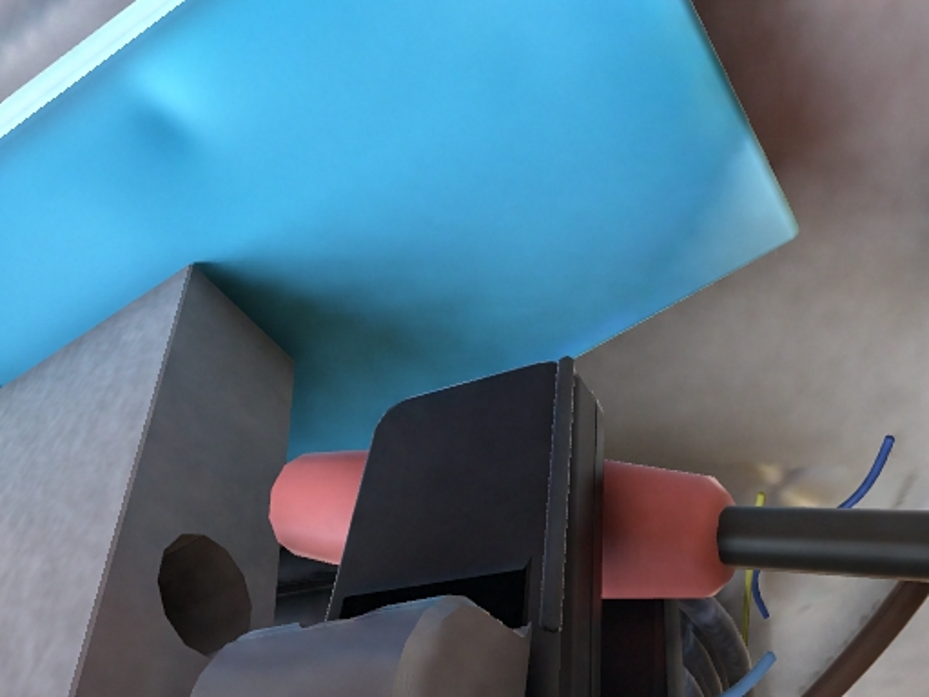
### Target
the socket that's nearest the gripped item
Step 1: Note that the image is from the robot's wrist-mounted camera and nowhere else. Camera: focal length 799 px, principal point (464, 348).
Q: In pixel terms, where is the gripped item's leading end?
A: (297, 503)

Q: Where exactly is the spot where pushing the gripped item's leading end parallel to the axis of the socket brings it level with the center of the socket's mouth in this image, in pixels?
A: (213, 548)

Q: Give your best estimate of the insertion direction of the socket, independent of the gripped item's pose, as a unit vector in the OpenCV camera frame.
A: [-0.84, 0.47, 0.26]

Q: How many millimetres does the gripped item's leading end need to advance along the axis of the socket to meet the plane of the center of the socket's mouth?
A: 13.2 mm

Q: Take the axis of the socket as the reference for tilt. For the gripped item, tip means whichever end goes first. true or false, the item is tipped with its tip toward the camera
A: false

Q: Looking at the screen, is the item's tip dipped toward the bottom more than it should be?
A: No

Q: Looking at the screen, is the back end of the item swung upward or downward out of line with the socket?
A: downward

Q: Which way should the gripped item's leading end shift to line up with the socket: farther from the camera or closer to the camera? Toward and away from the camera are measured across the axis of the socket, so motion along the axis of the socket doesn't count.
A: closer

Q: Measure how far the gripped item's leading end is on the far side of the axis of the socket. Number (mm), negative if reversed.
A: 4.5

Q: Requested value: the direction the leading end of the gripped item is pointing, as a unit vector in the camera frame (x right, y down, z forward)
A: [-0.81, 0.07, 0.58]
